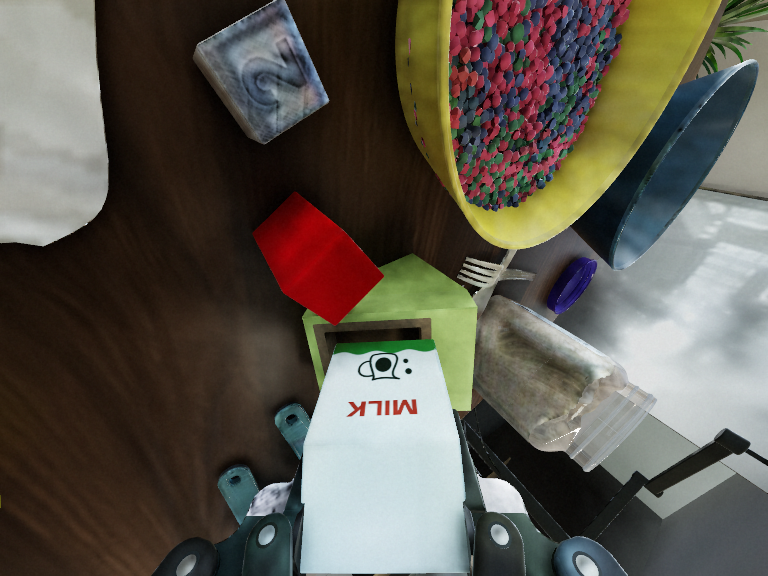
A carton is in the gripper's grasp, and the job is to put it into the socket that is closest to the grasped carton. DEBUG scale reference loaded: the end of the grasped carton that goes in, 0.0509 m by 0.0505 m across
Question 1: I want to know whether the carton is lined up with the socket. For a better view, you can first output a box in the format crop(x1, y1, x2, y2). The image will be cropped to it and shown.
crop(220, 206, 590, 576)
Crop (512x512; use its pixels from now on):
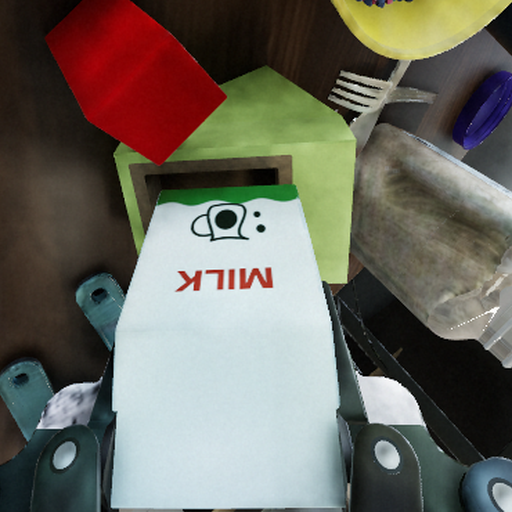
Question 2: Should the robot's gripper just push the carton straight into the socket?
No. Shift the carton 7 mm left and 3 mm away from the camera. Then push it straight in.
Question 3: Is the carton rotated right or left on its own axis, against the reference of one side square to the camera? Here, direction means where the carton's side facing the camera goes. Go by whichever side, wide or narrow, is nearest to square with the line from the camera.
left
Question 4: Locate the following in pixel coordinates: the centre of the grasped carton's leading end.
(232, 238)
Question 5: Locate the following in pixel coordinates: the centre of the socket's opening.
(216, 225)
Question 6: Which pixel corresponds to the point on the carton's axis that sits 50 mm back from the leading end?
(229, 372)
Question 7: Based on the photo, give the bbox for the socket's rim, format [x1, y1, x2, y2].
[144, 167, 281, 274]
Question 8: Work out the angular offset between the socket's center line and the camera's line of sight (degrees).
41°
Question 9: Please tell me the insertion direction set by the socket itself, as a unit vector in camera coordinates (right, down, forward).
[0.03, -0.40, 0.91]
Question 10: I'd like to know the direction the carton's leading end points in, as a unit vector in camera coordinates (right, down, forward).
[0.03, -0.43, 0.90]
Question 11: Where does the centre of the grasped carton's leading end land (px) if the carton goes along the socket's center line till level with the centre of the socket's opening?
(233, 221)
